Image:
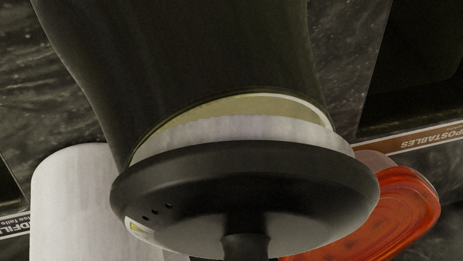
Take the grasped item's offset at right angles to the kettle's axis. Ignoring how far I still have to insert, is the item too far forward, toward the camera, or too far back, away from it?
It's too far forward.
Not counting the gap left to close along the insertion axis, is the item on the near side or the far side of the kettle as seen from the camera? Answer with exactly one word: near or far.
near
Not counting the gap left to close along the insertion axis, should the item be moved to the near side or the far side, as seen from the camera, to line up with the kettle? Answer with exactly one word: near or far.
far
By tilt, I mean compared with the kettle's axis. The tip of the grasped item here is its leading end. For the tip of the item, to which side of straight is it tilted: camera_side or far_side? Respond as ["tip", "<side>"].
["tip", "camera_side"]
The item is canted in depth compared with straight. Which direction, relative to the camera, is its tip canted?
Toward the camera
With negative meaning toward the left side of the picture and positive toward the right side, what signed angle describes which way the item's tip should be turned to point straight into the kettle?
-15°
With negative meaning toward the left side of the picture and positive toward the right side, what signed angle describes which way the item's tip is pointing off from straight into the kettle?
+15°
